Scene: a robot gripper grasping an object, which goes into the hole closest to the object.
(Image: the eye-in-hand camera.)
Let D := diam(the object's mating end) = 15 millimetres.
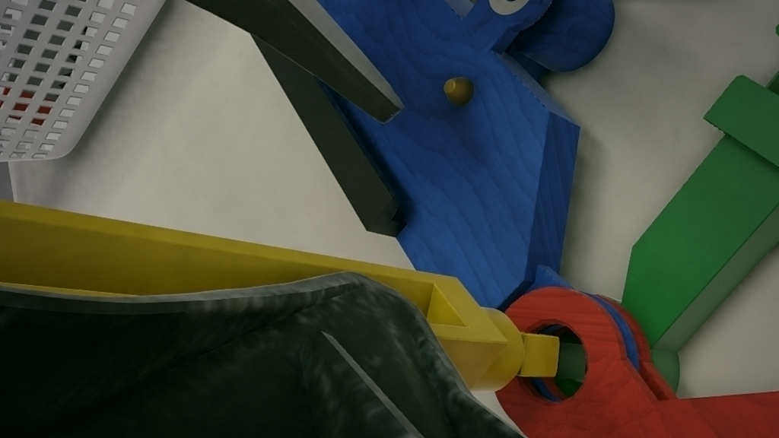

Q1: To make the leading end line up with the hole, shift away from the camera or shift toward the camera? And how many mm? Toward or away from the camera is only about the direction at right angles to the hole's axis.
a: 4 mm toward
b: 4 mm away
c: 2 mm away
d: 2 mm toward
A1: d

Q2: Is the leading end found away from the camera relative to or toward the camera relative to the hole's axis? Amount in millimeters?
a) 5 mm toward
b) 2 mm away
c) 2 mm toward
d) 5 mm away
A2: b
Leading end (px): x=536, y=352
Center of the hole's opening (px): x=549, y=362
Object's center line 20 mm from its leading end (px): x=484, y=349
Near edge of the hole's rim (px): x=586, y=365
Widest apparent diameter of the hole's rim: 83 px
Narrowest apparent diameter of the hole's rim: 70 px
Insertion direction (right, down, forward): [0.70, 0.18, 0.70]
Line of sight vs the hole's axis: 32°
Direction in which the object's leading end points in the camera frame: [0.70, 0.16, 0.70]
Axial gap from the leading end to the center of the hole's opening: 3 mm
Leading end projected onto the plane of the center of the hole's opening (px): x=543, y=353
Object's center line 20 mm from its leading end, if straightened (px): x=484, y=348
